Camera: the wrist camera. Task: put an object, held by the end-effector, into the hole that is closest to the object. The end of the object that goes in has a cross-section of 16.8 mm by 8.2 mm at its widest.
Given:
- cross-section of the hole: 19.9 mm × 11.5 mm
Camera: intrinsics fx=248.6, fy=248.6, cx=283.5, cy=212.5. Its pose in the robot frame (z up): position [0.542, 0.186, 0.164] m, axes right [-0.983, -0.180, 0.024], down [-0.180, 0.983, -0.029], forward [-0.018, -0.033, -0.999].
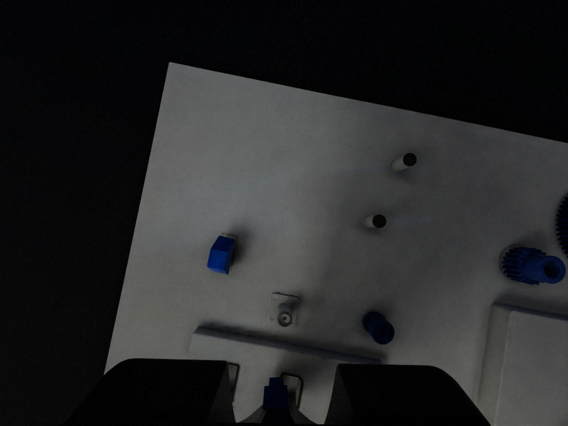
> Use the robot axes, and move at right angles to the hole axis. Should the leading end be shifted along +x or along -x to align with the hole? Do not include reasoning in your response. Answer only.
-x

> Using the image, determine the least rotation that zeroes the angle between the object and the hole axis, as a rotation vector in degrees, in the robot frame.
[1, 0, 0]

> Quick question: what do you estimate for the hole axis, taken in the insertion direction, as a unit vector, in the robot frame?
[0.00, 0.00, -1.00]

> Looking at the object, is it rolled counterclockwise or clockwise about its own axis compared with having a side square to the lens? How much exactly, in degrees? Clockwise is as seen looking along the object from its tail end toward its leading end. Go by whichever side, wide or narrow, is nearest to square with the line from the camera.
Counterclockwise, 4 degrees

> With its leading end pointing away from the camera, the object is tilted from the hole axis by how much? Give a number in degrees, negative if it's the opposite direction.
-1

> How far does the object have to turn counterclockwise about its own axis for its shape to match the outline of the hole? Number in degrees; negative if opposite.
-14

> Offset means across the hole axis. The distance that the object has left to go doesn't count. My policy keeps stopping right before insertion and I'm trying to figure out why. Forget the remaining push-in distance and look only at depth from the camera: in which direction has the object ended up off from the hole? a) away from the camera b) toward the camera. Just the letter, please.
b

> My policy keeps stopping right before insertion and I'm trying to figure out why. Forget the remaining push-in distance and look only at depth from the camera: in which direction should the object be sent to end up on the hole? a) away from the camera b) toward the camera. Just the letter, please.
a

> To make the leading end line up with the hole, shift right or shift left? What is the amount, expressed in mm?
Right, 7 mm

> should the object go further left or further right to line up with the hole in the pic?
further right

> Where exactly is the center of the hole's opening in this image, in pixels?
[289, 393]

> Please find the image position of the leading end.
[277, 392]

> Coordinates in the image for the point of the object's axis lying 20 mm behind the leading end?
[276, 421]

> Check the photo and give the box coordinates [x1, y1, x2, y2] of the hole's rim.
[277, 375, 301, 411]

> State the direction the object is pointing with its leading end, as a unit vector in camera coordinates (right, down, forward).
[-0.02, 0.02, 1.00]

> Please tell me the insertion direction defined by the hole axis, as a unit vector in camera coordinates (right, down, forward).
[-0.02, 0.03, 1.00]

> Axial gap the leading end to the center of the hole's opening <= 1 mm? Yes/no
No

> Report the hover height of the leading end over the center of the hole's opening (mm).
5 mm

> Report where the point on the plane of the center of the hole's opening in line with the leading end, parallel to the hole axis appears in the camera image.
[277, 385]
